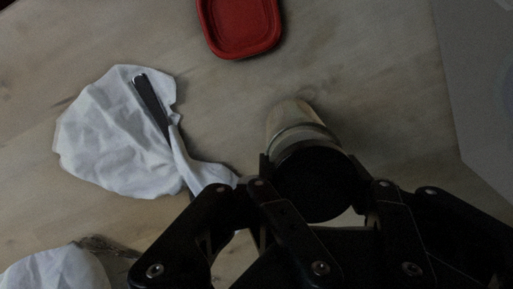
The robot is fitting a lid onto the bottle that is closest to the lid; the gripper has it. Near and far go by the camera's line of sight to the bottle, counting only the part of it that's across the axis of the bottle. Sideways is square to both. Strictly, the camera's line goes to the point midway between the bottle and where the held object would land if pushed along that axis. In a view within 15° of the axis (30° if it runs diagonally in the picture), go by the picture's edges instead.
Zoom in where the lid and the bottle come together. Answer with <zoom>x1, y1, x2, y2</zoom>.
<zoom>240, 70, 410, 240</zoom>
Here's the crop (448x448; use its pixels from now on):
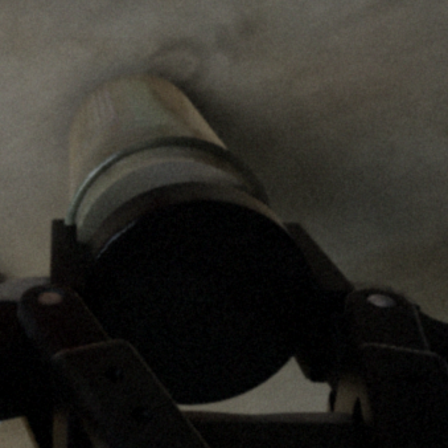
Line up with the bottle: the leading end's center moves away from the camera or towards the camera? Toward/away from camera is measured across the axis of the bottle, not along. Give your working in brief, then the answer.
Leading end at (186, 284), bottle at (173, 254)
Gap along the axis ≈ 4.0 mm
Pushed straight on, it lands at (183, 276)
Its miss has a component of 23.8 px away from the camera
Scale that way ≈ 3.87 px/mm
Offset = 23.8 / 3.87 = 6.1 mm
Answer: towards
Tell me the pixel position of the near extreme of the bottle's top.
(143, 166)
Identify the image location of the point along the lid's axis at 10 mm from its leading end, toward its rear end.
(194, 307)
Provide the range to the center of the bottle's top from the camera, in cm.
15.5 cm
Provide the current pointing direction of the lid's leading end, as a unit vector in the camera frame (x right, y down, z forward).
[0.03, -0.36, 0.93]
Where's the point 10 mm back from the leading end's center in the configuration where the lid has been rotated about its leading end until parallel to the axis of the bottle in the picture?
(194, 307)
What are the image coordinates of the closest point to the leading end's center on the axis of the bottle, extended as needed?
(176, 262)
